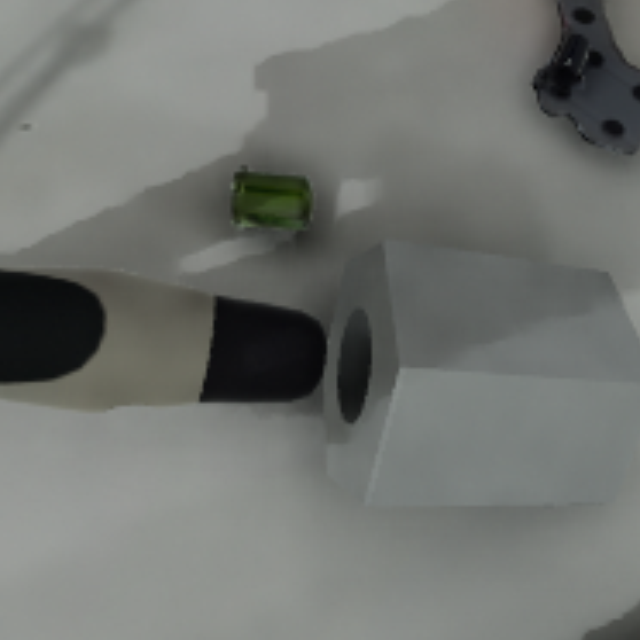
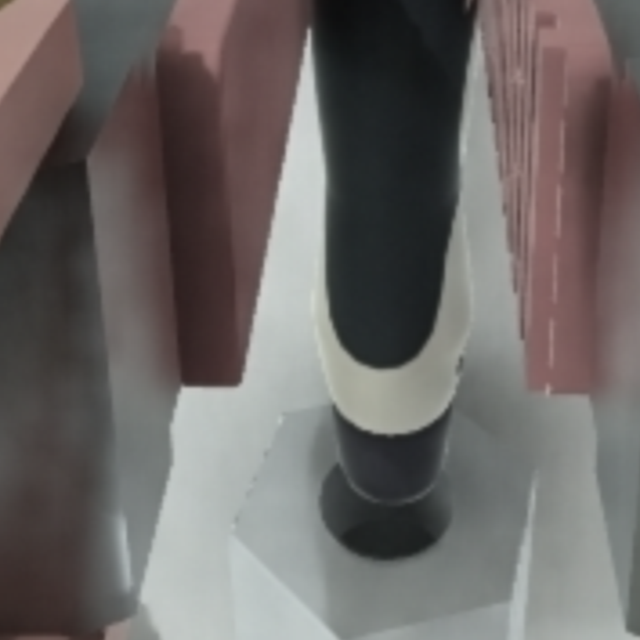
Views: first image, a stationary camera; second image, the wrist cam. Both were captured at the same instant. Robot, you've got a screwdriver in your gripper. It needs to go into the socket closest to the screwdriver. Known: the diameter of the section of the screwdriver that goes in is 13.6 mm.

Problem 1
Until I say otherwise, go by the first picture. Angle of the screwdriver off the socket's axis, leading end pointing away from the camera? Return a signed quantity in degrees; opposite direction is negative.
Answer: 3
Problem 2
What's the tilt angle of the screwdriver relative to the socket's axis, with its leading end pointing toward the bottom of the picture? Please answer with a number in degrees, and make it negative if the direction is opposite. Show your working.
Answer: Leading end at [320, 357]
30 mm back along its center line: [69, 336]
If it were straight, that would be at [71, 339]
The difference has a component of 3.5 px toward the top of the picture
At about 8.86 px/mm, that's 3.5 / 8.86 = 0.4 mm
Its rear end leans asin(0.4 / 30) = 1° that way, so its leading end points toward the bottom of the picture
Answer: 1
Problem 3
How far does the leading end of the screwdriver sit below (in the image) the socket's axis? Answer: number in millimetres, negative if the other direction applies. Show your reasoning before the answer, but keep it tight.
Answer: Leading end at [320, 357], socket at [353, 364]
Gap along the axis ≈ 4.8 mm
Pushed straight in, it lands at [354, 360]
Its miss has a component of 4.7 px toward the top of the picture
Scale that way ≈ 7.45 px/mm
Offset = 4.7 / 7.45 = 0.6 mm
Answer: -0.6
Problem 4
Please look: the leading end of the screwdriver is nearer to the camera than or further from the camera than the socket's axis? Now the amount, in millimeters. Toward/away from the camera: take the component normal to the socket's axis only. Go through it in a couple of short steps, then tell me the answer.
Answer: The first picture: leading end at [320, 357], socket at [353, 364]
The second picture: leading end at [391, 473], socket at [387, 499]
Let g be the gap along the axis, d the offset away from the first picture's camera, and s the offset downward in the first picture
s ≈ -0.6 mm
In the first picture it looks 4.5 mm out along the axis: 0.96 g + 0.28 d = 4.5
In the second picture it looks 2.7 mm out along the axis: 0.64 g + 0.74 d + 0.2 s = 2.7
Solving: g = 4.8 mm, d = -0.3 mm
Answer: Nearer, 0.3 mm
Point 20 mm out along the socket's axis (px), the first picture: [201, 354]
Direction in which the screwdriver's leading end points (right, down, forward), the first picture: [0.91, 0.17, 0.37]
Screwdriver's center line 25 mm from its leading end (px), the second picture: [392, 313]
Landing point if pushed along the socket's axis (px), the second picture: [391, 502]
